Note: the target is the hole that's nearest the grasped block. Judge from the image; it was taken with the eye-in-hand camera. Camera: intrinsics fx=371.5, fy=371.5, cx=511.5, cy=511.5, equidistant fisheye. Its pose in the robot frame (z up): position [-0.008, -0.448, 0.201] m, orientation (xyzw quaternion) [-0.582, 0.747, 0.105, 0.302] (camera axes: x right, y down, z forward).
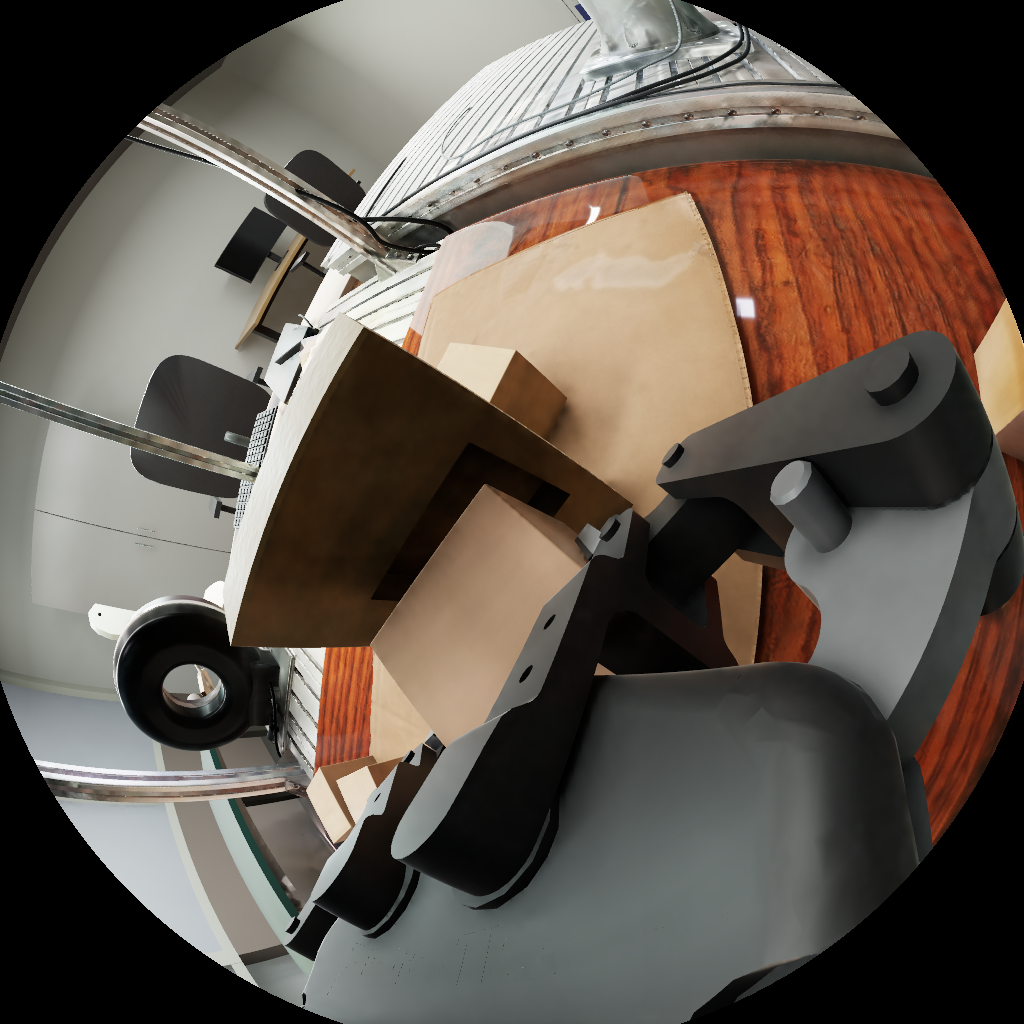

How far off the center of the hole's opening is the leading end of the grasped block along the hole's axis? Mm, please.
10.8 mm

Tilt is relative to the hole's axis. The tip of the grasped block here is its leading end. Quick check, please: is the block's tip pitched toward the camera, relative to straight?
Yes

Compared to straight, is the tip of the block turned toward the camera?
Yes

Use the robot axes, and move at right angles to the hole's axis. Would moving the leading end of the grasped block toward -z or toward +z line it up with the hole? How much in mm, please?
4.1 mm -z

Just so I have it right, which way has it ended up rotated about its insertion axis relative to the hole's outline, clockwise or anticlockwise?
Clockwise

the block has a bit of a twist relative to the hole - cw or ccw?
cw

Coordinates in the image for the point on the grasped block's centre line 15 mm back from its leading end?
x=508, y=608

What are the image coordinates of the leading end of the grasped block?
x=478, y=577

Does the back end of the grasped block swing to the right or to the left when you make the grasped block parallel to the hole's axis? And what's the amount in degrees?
4° left

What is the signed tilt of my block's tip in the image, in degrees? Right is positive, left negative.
-4°

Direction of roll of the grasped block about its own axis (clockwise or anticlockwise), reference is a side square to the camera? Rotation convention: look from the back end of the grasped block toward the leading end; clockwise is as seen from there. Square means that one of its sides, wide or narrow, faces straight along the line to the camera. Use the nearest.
Anticlockwise

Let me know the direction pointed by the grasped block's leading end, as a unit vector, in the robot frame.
[0.79, 0.60, 0.13]

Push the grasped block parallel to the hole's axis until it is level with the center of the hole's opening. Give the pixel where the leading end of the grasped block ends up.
x=461, y=556

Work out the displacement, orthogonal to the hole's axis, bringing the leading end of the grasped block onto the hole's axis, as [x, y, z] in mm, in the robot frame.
[4.1, -5.7, -4.1]

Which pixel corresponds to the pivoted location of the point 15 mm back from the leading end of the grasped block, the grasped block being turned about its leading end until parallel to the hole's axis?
x=504, y=609

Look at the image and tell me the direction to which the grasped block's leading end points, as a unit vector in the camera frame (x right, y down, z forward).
[-0.67, -0.58, 0.46]

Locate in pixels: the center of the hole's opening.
x=480, y=542

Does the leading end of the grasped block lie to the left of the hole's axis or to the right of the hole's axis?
Left
